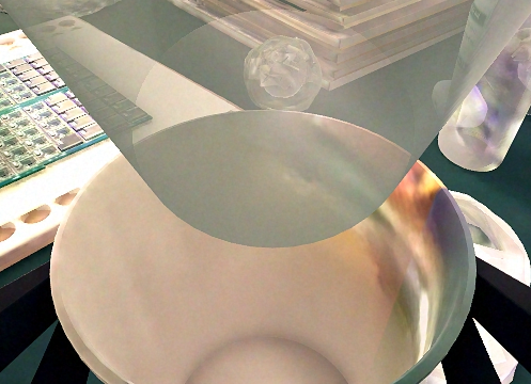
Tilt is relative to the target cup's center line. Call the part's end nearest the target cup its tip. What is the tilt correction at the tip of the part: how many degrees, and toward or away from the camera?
23° toward the camera

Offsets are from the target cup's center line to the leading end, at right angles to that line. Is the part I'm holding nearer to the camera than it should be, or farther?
It's farther than it should be.

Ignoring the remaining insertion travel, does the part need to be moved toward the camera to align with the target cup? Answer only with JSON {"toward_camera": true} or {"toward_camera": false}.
{"toward_camera": true}

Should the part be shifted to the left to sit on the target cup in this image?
Yes

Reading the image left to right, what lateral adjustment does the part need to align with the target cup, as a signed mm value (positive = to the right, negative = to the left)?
-1.8 mm

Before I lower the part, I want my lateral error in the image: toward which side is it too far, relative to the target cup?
The right.
